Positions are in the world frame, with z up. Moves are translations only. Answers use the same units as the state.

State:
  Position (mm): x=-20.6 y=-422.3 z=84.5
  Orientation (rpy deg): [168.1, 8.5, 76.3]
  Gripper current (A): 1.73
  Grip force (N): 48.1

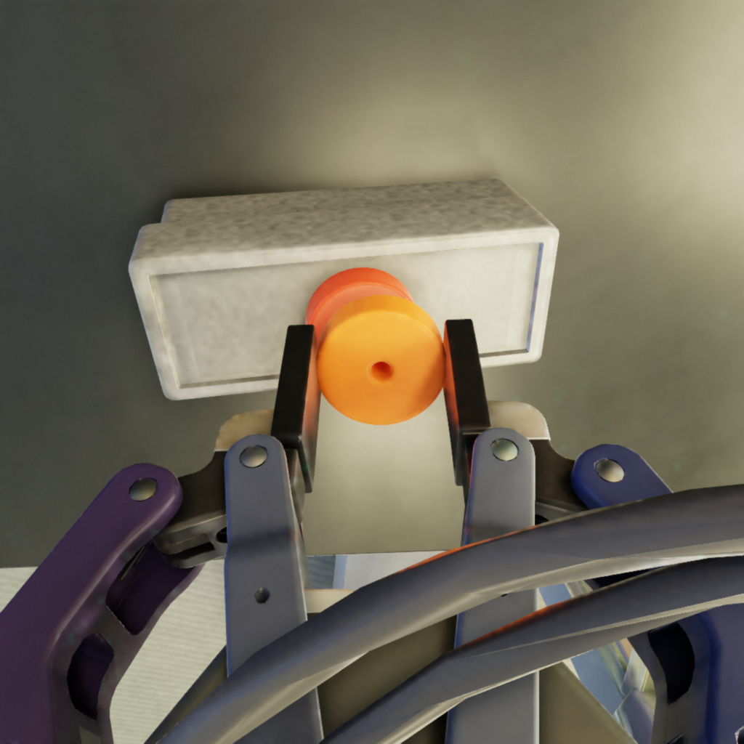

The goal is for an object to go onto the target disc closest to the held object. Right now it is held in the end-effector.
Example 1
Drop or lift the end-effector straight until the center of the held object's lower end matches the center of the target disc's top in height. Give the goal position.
x=-20.6 y=-422.3 z=72.0
